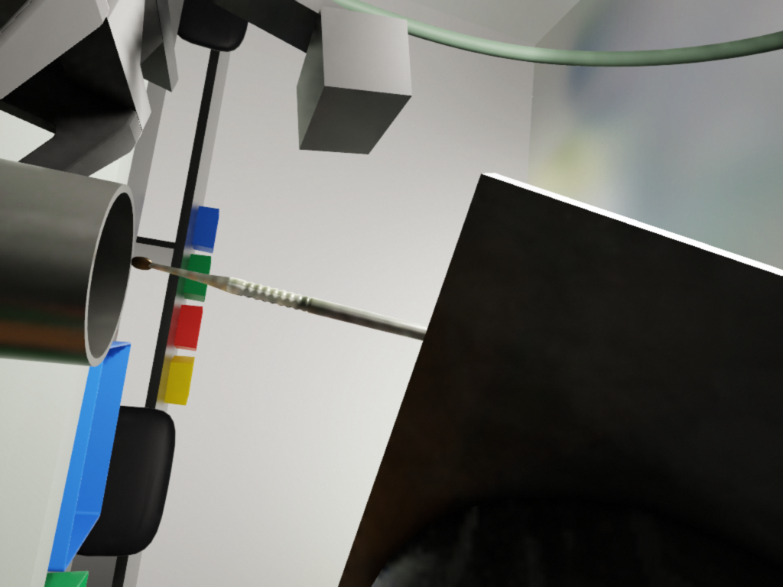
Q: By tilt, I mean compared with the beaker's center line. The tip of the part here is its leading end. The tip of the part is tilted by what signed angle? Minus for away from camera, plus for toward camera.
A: -10°
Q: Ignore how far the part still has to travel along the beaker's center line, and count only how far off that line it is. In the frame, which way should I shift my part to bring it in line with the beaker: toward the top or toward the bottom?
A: bottom
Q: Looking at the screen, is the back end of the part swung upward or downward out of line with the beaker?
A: downward
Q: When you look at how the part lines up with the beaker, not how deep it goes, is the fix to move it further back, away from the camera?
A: Yes
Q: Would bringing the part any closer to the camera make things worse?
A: Yes
